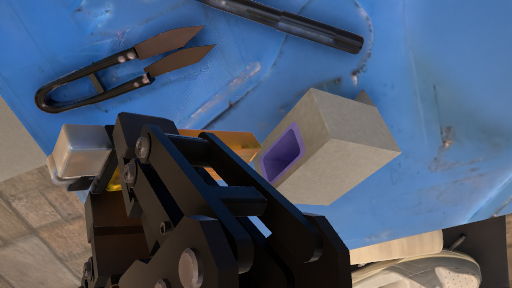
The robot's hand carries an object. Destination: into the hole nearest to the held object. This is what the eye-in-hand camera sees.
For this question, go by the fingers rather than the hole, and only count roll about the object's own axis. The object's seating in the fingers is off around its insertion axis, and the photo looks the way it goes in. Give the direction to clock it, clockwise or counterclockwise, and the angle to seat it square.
counterclockwise, 7°

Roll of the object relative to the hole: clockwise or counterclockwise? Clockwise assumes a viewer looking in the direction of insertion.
counterclockwise

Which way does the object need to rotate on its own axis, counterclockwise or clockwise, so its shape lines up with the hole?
clockwise

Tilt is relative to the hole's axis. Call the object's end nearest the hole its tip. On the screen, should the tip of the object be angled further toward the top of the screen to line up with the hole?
No

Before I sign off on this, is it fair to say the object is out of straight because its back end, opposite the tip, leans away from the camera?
No

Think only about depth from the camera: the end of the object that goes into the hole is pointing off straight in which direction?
Away from the camera
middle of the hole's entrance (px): (280, 155)
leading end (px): (245, 155)
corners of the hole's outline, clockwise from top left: (292, 126), (301, 152), (269, 183), (262, 158)
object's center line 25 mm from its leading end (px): (204, 156)
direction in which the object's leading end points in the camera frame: [0.66, 0.00, 0.75]
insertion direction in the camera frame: [0.84, 0.14, 0.53]
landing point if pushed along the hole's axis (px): (277, 160)
